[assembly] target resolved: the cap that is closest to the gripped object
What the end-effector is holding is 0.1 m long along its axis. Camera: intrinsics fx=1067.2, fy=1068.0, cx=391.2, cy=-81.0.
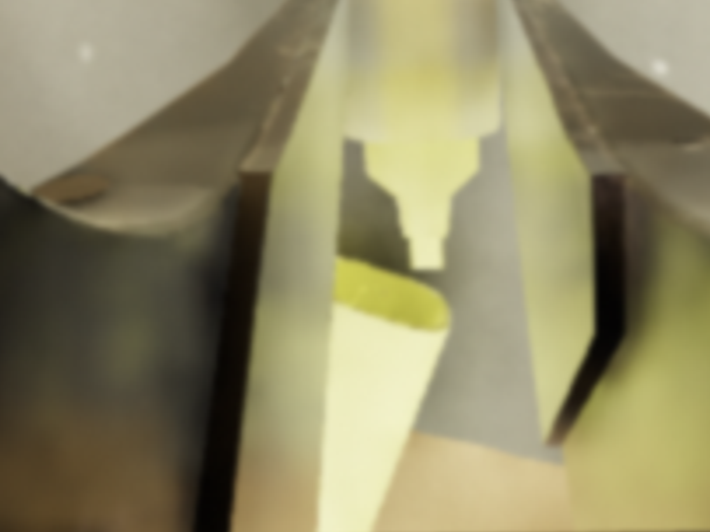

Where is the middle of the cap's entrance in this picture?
(381, 292)

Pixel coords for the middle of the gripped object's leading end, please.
(427, 266)

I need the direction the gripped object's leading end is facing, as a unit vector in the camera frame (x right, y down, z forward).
[0.05, 0.98, 0.17]

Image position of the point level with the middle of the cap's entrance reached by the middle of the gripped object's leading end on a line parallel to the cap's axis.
(402, 334)

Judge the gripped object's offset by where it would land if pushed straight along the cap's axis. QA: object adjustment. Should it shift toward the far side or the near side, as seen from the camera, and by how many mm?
Far side, 10 mm

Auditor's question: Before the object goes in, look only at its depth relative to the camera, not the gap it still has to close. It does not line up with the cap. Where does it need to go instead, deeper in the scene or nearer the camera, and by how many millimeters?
Deeper in the scene, 10 mm
